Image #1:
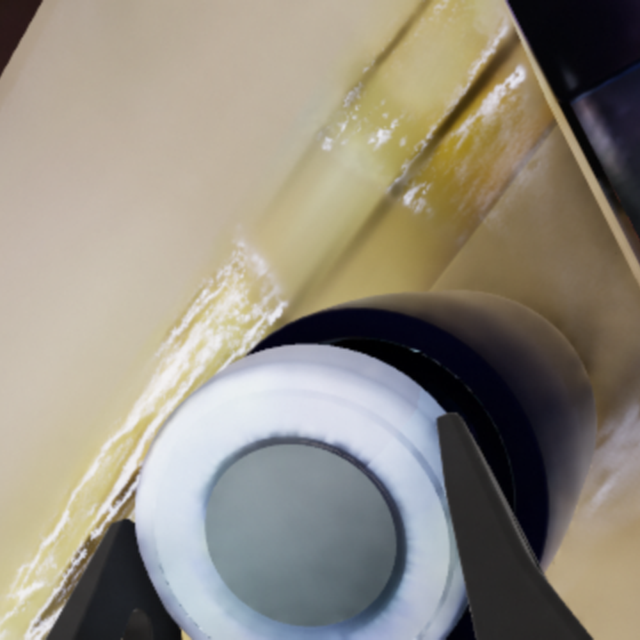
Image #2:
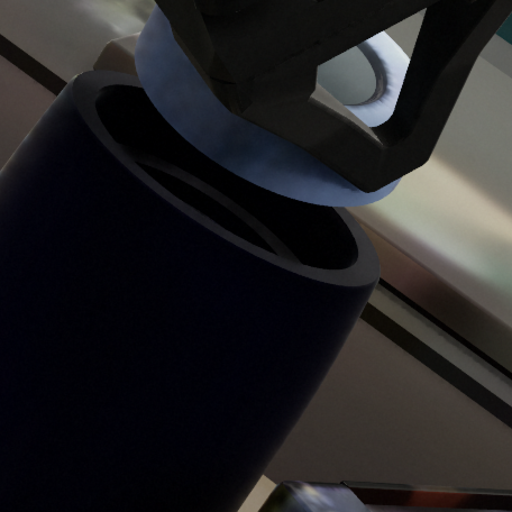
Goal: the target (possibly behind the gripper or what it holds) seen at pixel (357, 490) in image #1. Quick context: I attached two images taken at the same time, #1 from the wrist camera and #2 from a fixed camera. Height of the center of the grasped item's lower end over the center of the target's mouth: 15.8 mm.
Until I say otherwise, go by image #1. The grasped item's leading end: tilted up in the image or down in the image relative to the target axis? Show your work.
Leading end at [314, 502]
10 mm back along its center line: [303, 525]
If it were straight, that would be at [292, 516]
The difference has a component of 9.1 px down in the image
At about 5.73 px/mm, that's 9.1 / 5.73 = 1.6 mm
Its rear end leans asin(1.6 / 10) = 9° that way, so its leading end points up in the image
=> Up

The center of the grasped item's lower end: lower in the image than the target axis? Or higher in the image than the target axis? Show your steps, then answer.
Leading end at [314, 502], target at [357, 490]
Gap along the axis ≈ 15.8 mm
Pushed straight in, it lands at [343, 483]
Its miss has a component of 6.1 px up in the image
Scale that way ≈ 4.89 px/mm
Offset = 6.1 / 4.89 = 1.2 mm
=> Higher

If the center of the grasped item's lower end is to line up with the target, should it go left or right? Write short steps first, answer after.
Leading end at [314, 502], target at [357, 490]
Gap along the axis ≈ 15.8 mm
Pushed straight in, it lands at [343, 483]
Its miss has a component of 14.0 px left
Scale that way ≈ 4.67 px/mm
Offset = 14.0 / 4.67 = 3.0 mm
=> Right

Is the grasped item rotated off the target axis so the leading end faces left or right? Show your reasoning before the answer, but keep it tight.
Leading end at [314, 502]
10 mm back along its center line: [303, 525]
If it were straight, that would be at [292, 516]
The difference has a component of 10.1 px right
At about 5.34 px/mm, that's 10.1 / 5.34 = 1.9 mm
Its rear end leans asin(1.9 / 10) = 11° that way, so its leading end points left
=> Left
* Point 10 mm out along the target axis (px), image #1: [340, 502]
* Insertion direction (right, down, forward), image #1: [0.39, -0.03, 0.92]
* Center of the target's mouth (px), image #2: [227, 174]
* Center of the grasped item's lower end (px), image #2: [270, 106]
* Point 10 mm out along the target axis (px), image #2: [253, 134]
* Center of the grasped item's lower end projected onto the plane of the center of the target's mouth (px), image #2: [228, 169]
